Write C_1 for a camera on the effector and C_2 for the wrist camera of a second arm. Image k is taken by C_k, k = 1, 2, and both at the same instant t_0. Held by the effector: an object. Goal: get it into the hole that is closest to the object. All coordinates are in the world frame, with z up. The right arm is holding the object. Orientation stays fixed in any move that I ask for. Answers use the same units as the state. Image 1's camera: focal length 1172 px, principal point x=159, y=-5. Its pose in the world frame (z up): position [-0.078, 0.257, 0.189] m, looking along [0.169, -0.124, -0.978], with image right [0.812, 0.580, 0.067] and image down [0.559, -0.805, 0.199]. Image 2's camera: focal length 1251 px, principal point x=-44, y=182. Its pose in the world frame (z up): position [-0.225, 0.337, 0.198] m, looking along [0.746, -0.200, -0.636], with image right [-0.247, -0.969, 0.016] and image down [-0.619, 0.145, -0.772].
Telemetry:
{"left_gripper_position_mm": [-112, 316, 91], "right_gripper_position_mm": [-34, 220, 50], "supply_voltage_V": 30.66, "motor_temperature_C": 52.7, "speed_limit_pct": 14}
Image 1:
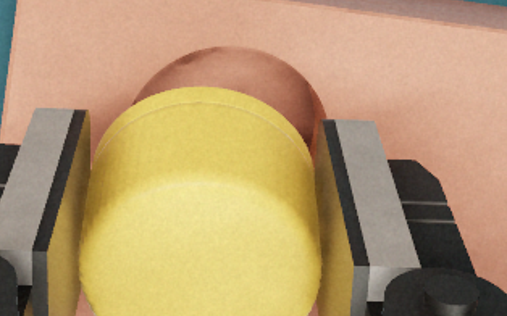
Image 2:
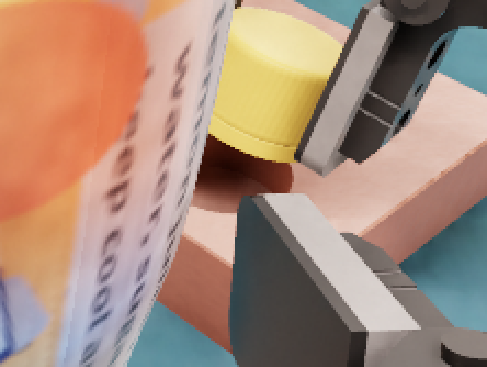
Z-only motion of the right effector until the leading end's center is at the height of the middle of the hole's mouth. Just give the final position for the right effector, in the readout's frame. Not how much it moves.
[-34, 220, 34]
